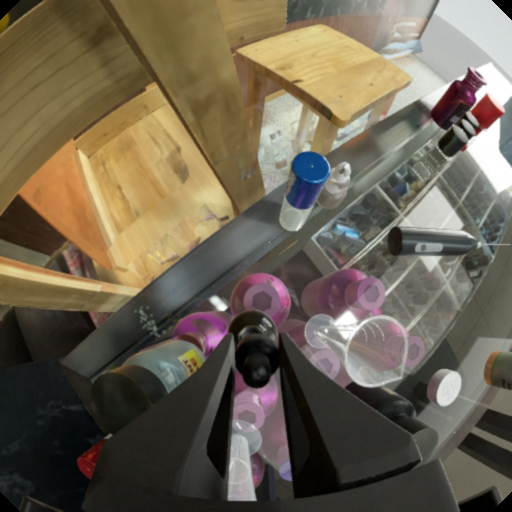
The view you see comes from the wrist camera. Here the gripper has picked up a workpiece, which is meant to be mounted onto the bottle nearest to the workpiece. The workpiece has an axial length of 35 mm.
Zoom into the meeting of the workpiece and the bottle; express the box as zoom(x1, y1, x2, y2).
zoom(210, 290, 310, 390)
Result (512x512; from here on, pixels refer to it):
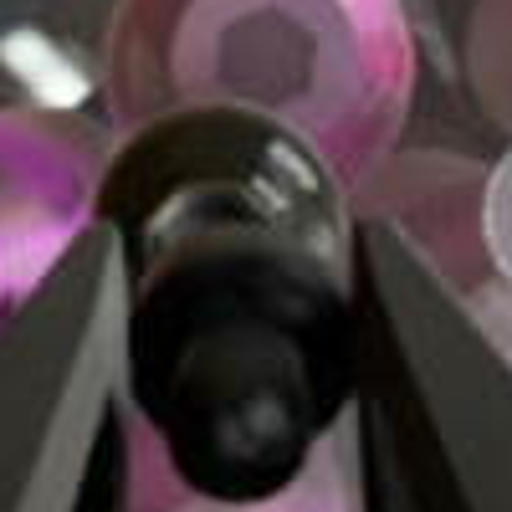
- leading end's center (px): (241, 323)
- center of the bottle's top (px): (211, 257)
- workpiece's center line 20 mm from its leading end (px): (239, 392)
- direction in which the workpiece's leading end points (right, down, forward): [0.01, 0.10, 1.00]
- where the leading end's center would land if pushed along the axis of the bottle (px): (242, 292)
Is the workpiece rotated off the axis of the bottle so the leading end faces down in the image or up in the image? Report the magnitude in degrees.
6 degrees up
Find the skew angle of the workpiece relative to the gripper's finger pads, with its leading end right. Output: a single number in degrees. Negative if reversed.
1
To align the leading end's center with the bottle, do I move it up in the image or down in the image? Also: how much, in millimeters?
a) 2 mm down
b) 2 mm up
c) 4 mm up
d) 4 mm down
c
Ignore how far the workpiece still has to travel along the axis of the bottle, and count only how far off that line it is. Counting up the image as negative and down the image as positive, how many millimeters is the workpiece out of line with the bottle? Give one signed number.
+4 mm
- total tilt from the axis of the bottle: 6 degrees
